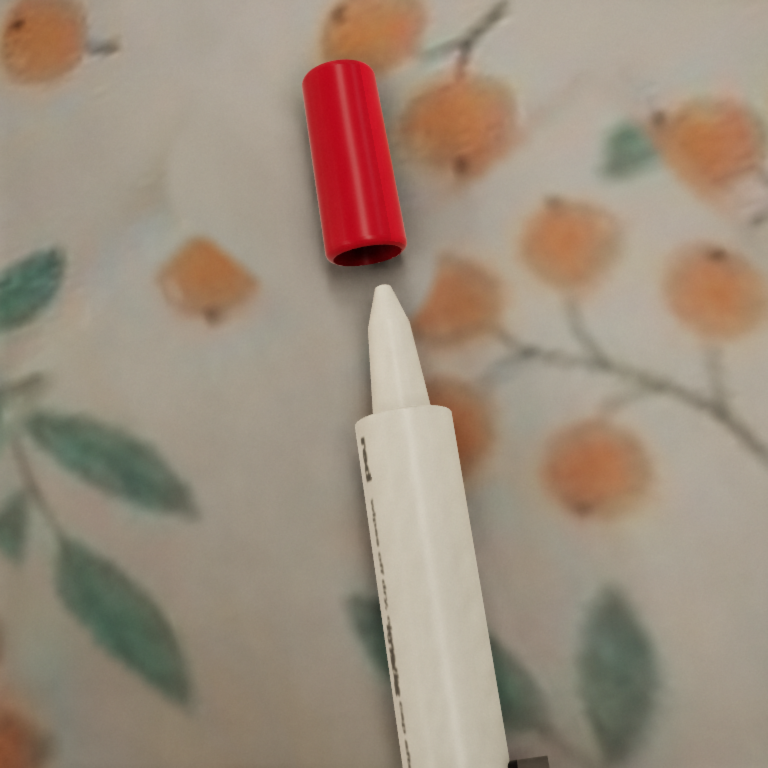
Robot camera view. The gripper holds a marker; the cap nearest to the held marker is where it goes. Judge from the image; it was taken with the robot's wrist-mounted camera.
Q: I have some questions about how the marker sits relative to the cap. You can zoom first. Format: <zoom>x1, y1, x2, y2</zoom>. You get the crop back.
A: <zoom>260, 210, 520, 470</zoom>
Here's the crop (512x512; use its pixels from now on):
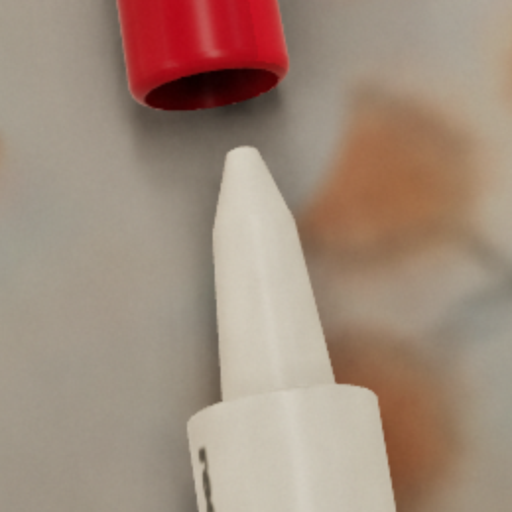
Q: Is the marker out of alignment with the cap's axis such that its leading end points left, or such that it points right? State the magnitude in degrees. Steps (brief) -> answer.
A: Leading end at (241, 151)
30 mm back along its center line: (288, 450)
If it were straight, that would be at (293, 455)
The difference has a component of 4.5 px left
At about 10.63 px/mm, that's 4.5 / 10.63 = 0.4 mm
Its rear end leans asin(0.4 / 30) = 1° that way, so its leading end points right
=> Right, 1°
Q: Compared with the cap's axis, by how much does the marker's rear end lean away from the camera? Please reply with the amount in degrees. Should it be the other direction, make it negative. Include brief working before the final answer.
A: If it were straight, the marker would be seen about 77° from end-on
It's seen about 69° from end-on
Its rear end leans 77 - 69 = 8° toward the camera, so its leading end points away from the camera
=> -8
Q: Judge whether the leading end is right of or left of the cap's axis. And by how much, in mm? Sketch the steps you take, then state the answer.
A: Leading end at (241, 151), cap at (211, 89)
Gap along the axis ≈ 7.7 mm
Pushed straight in, it lands at (229, 75)
Its miss has a component of 19.7 px right
Scale that way ≈ 10.08 px/mm
Offset = 19.7 / 10.08 = 2.0 mm
=> Right, 2.0 mm
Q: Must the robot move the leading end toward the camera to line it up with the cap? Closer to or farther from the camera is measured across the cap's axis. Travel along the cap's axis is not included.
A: No
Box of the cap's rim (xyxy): [144, 67, 278, 110]
